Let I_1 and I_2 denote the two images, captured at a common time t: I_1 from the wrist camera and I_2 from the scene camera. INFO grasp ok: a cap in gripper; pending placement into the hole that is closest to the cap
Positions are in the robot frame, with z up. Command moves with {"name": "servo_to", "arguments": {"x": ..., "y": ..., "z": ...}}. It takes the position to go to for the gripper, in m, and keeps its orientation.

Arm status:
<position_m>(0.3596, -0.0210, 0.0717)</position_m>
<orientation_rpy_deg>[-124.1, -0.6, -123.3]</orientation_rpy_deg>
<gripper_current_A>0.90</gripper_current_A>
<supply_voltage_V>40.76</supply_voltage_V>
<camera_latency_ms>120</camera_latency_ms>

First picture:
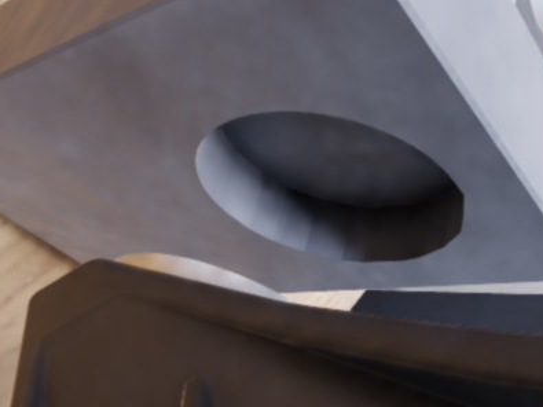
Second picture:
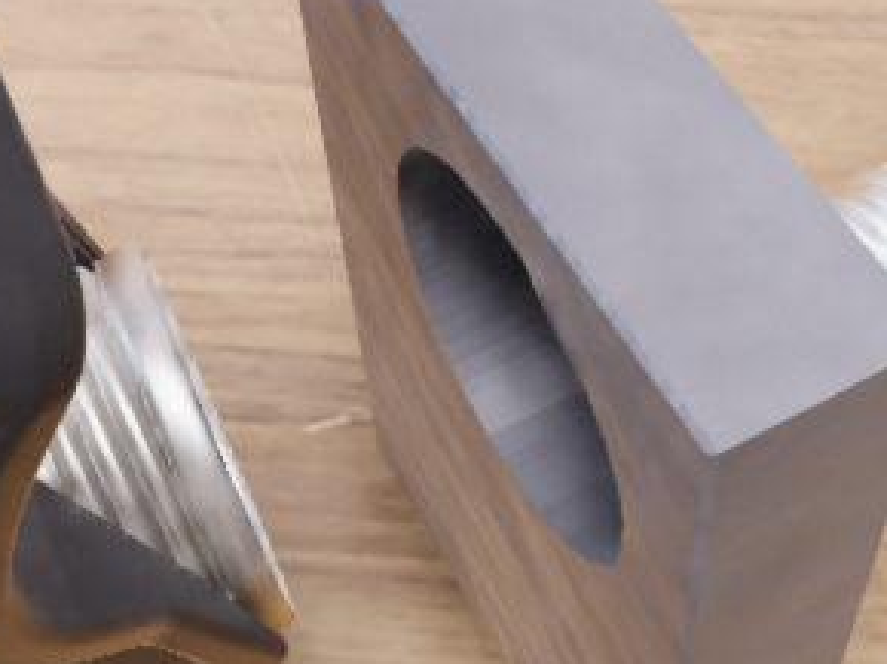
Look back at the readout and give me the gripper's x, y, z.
(0.3596, -0.0210, 0.0717)

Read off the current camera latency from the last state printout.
120 ms
